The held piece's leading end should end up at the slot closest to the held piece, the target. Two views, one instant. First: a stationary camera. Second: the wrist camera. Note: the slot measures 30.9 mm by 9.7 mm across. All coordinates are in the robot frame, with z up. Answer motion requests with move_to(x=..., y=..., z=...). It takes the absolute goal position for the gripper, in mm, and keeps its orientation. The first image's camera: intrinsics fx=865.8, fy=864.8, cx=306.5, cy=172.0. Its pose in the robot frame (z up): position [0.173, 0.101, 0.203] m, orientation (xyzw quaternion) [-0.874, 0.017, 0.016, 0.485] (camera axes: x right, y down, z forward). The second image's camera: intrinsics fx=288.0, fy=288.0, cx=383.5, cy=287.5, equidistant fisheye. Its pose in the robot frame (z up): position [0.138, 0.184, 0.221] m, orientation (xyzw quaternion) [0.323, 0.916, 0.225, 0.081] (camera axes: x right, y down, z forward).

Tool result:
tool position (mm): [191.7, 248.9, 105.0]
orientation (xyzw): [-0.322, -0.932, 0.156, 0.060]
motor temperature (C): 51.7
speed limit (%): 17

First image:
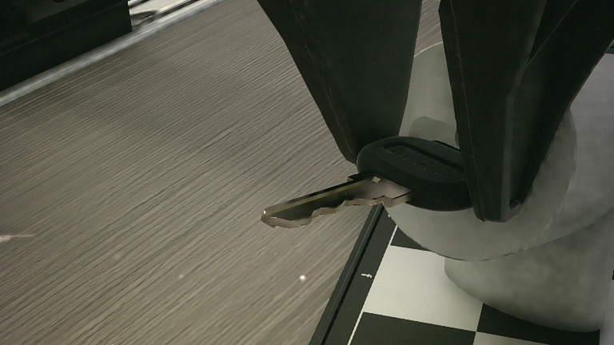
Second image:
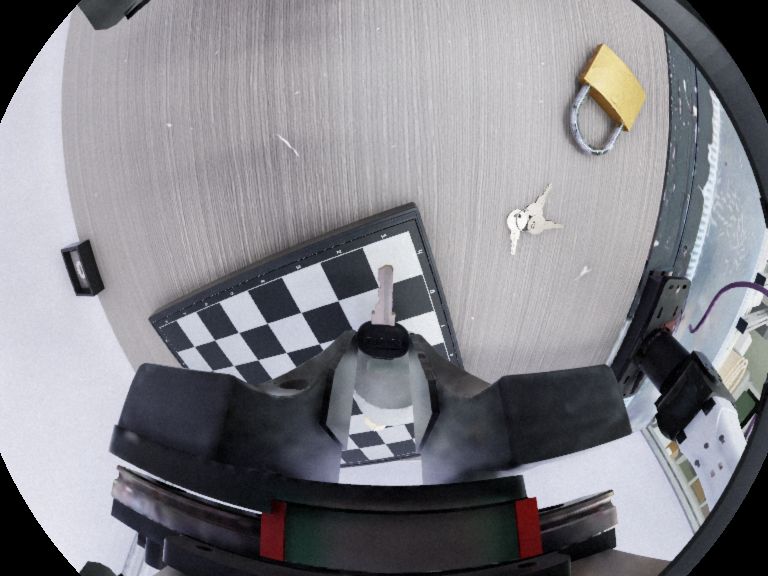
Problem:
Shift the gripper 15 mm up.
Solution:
move_to(x=191.7, y=248.9, z=120.0)

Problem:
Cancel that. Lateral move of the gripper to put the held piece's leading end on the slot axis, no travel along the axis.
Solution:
move_to(x=187.3, y=252.6, z=105.3)

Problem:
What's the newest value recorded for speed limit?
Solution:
17%
